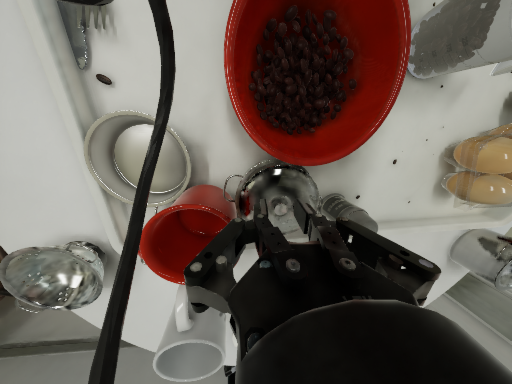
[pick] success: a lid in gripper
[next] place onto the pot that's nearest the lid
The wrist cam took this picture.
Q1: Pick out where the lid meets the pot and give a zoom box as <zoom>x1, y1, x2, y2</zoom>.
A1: <zoom>220, 150, 360, 290</zoom>
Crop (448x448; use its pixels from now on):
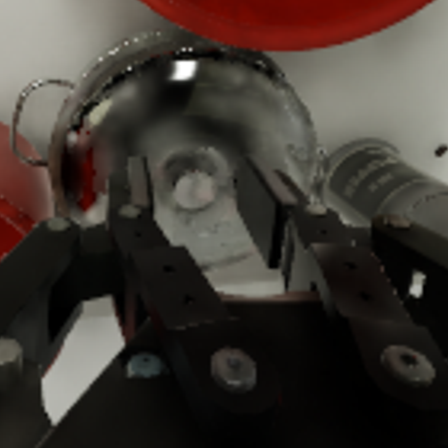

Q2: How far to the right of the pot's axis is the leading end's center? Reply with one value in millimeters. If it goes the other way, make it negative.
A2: +1.5

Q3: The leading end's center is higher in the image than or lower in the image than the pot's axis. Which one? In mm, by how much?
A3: Lower, 2.1 mm

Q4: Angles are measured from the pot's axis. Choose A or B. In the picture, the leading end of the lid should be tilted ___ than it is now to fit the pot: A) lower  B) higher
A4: A

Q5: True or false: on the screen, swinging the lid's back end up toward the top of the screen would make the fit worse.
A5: False

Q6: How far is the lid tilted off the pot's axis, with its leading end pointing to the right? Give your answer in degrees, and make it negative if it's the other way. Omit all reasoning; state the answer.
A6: +6

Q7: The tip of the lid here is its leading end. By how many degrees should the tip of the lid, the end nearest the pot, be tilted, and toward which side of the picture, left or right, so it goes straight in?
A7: 6° to the left
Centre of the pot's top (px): (180, 160)
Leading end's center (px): (189, 173)
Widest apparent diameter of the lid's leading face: 259 px
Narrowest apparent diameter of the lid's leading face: 221 px
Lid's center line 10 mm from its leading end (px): (194, 188)
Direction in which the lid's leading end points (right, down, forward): [-0.04, -0.43, 0.90]
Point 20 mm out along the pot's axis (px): (196, 183)
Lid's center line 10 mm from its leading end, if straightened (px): (197, 185)
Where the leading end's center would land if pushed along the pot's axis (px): (184, 165)
